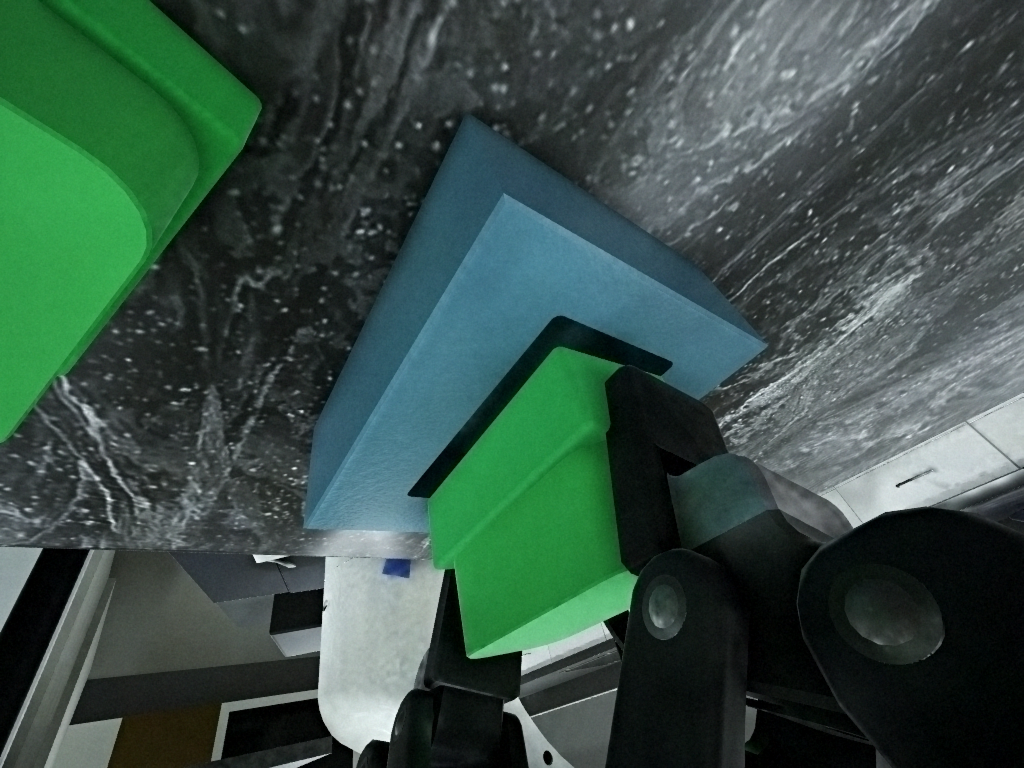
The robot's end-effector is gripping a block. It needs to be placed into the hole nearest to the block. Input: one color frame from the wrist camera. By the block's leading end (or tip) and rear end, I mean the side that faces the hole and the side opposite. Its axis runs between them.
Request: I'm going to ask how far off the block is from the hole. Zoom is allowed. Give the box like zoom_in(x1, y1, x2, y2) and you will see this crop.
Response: zoom_in(290, 210, 770, 690)
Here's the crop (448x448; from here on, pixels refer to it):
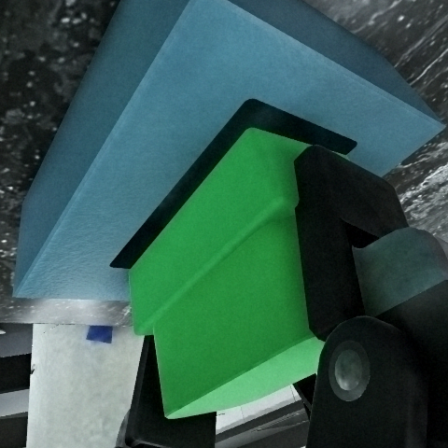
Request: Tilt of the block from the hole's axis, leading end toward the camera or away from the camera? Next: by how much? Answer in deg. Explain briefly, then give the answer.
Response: If it were straight, the block would be seen about 60° from end-on
It's seen about 61° from end-on
Its rear end leans 61 - 60 = 1° away from the camera, so its leading end points toward the camera
Answer: Toward, 1 degree
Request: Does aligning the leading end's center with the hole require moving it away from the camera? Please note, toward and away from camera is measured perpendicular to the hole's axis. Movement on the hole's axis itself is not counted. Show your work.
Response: Leading end at (226, 219), hole at (222, 210)
Gap along the axis ≈ 0.7 mm
Pushed straight in, it lands at (226, 217)
Its miss has a component of 7.6 px away from the camera
Scale that way ≈ 1.98 px/mm
Offset = 7.6 / 1.98 = 3.8 mm
Answer: No
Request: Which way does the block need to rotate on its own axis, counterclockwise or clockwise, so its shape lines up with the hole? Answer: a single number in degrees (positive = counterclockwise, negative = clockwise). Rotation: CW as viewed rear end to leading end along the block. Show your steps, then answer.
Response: Across its leading end, its midline runs from (175, 213) to (270, 225)
Matched to the hole, that would run from (177, 211) to (268, 226)
So it's rolled about 3° counterclockwise
Answer: -3
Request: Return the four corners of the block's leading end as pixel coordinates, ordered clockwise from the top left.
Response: (248, 125), (349, 155), (213, 275), (126, 272)
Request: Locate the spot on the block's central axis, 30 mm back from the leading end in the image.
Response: (261, 334)
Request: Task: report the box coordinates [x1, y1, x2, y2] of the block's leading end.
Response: [126, 125, 349, 275]
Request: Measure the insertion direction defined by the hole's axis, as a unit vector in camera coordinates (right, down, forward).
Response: [-0.22, -0.74, 0.63]
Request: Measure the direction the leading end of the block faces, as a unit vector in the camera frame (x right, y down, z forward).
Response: [-0.22, -0.75, 0.62]
